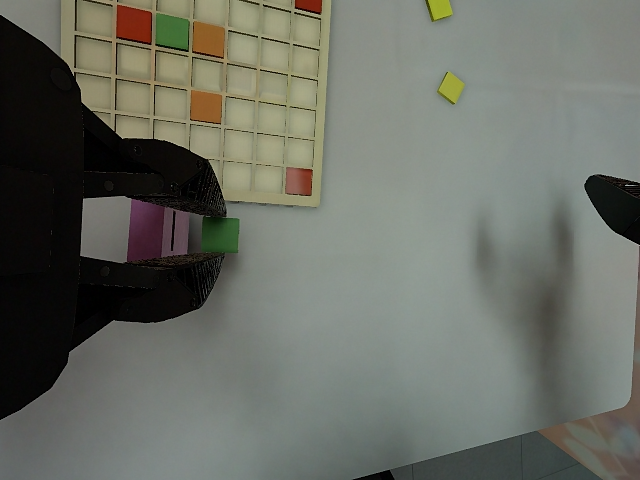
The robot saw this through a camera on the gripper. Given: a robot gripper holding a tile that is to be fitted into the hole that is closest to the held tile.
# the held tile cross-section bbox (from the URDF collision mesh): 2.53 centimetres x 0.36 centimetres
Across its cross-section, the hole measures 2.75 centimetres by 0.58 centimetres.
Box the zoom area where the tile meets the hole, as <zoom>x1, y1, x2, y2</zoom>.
<zoom>120, 170, 260, 310</zoom>
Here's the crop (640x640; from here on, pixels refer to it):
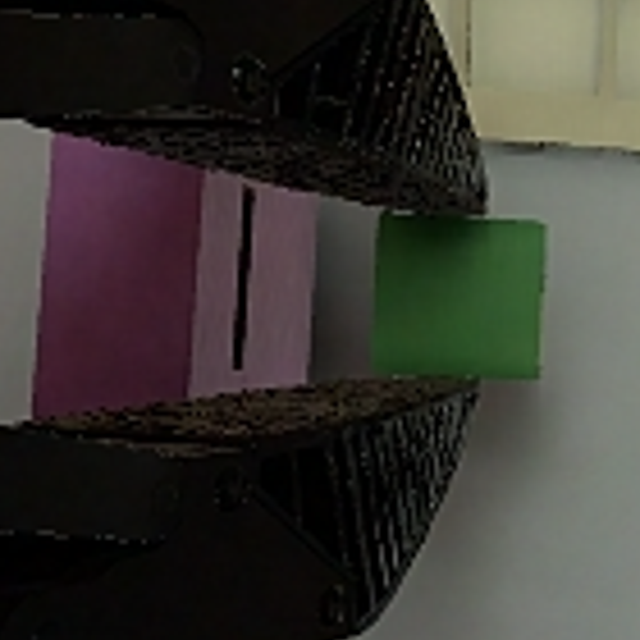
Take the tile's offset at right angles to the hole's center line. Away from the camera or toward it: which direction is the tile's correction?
Away from the camera.
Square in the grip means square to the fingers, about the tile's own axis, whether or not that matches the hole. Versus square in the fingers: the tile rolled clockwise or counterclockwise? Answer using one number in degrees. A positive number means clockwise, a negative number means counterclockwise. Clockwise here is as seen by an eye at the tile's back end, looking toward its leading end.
-1
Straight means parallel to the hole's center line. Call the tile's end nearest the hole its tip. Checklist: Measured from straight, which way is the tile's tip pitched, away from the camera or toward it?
The tip is pitched 5° away from the camera.
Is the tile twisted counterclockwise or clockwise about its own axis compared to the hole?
Counterclockwise
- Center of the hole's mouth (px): (243, 278)
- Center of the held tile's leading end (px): (377, 292)
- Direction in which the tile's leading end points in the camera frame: [-0.99, -0.05, -0.16]
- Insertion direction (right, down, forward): [-0.97, -0.04, -0.24]
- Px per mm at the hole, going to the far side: 1.8
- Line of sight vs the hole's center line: 75 deg
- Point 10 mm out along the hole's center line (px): (310, 281)
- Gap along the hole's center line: 22 mm
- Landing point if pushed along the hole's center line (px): (222, 285)
